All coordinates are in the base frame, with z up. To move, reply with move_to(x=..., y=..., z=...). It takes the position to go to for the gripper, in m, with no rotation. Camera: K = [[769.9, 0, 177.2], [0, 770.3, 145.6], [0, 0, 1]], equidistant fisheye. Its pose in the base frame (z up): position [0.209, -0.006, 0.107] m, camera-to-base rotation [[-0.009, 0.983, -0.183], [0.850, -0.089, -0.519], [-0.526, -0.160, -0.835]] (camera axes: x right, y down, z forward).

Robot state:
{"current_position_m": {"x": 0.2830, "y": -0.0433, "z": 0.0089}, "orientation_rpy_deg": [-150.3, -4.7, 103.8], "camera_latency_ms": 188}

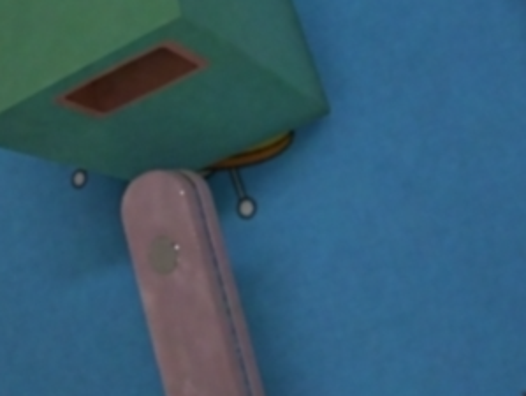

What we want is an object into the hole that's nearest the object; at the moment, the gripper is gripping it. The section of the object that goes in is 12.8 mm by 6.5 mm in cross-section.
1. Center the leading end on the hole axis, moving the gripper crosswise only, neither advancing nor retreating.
move_to(x=0.2823, y=-0.0410, z=0.0139)
